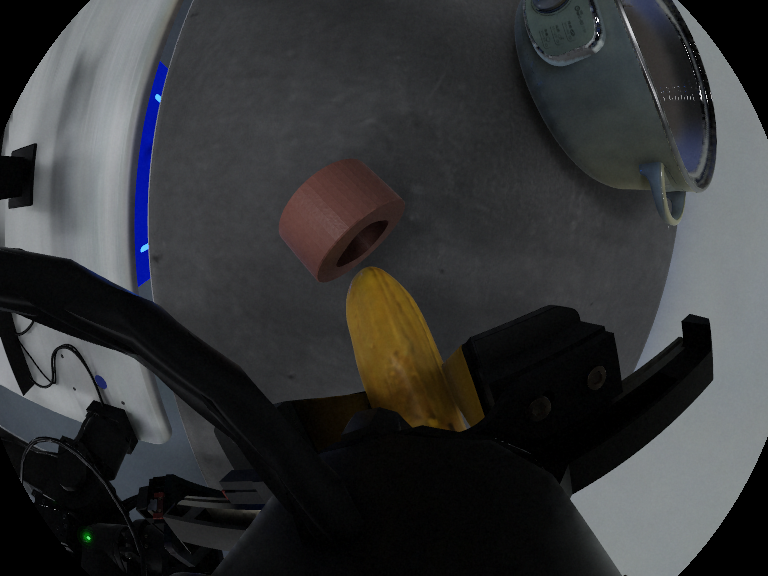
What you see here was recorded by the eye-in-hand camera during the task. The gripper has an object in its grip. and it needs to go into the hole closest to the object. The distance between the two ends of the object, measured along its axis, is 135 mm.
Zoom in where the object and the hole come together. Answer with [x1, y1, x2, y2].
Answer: [260, 230, 570, 540]
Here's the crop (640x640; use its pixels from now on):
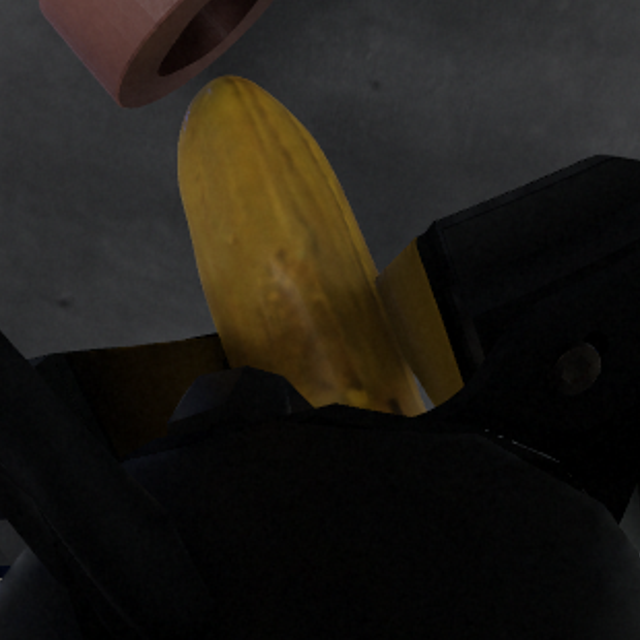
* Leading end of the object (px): (214, 80)
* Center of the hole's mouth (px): (212, 27)
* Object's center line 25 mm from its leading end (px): (252, 178)
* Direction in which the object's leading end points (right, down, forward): [-0.36, -0.90, 0.25]
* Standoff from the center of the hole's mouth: 11.5 mm
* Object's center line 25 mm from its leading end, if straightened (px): (286, 159)
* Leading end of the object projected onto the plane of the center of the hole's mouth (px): (183, 45)

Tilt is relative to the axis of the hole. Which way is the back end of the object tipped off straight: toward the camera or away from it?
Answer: The back end is tipped toward the camera.

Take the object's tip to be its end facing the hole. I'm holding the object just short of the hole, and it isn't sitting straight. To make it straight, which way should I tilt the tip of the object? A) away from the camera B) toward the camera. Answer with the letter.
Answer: B

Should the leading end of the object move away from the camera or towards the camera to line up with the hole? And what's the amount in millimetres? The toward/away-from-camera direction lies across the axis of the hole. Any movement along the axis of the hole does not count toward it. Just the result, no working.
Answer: 5.5 mm away

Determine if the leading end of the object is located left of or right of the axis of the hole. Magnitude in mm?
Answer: 8.3 mm left

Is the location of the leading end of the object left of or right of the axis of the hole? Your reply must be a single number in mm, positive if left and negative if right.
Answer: 8.3

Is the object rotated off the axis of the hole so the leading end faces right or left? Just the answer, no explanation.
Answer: Right

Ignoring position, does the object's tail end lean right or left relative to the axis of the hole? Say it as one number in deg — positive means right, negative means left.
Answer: -20
